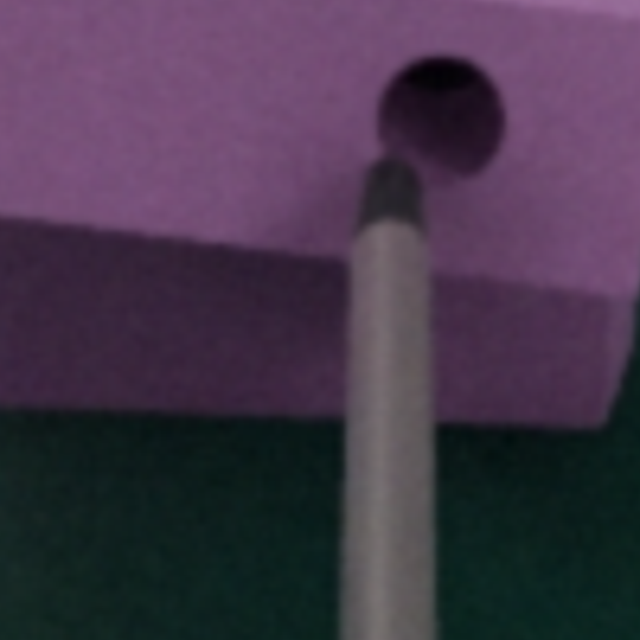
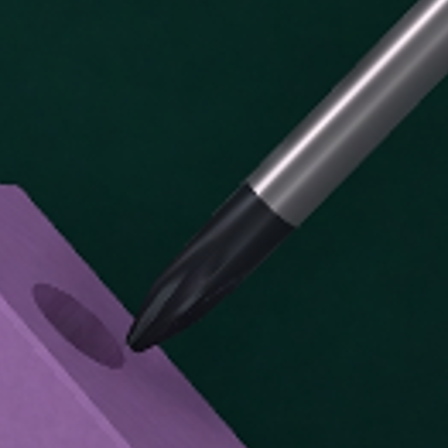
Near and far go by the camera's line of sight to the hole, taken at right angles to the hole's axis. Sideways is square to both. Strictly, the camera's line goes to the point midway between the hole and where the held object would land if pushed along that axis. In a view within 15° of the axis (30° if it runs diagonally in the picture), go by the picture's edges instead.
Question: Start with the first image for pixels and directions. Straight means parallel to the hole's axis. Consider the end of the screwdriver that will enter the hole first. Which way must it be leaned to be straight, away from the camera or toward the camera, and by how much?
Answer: Away from the camera, 7°
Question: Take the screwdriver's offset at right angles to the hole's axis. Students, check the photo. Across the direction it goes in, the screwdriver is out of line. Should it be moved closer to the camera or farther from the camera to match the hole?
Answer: Closer
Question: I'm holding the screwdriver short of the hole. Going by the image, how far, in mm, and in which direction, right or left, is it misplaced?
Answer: 3 mm, left
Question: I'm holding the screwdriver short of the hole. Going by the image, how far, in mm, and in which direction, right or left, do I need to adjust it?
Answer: 3 mm, right
